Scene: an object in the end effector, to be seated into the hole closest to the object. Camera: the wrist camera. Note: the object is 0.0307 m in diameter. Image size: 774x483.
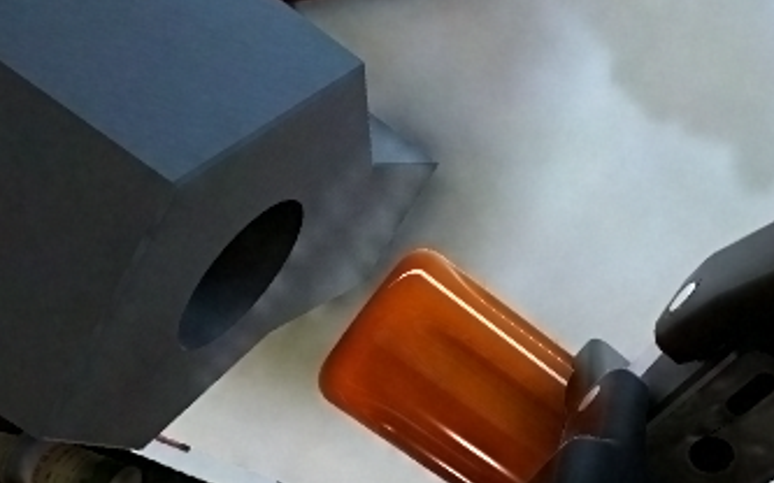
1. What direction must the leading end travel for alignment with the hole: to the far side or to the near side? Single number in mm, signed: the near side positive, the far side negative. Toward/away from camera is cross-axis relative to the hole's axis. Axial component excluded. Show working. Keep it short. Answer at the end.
Leading end at (363, 311), hole at (244, 275)
Gap along the axis ≈ 21.6 mm
Pushed straight in, it lands at (253, 234)
Its miss has a component of 18.3 px to the near side
Scale that way ≈ 1.93 px/mm
Offset = 18.3 / 1.93 = 9.5 mm
So: -9.5

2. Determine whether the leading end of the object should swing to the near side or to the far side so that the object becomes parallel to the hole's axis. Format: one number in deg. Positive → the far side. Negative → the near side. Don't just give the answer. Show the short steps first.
If it were straight, the object would be seen about 81° from end-on
It's seen about 88° from end-on
Its rear end leans 88 - 81 = 7° to the far side, so its leading end points to the near side
So: 7
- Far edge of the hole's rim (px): (266, 289)
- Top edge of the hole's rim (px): (300, 203)
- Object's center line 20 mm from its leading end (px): (460, 381)
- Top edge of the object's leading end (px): (413, 244)
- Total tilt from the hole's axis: 7°
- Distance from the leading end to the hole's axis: 11.6 mm
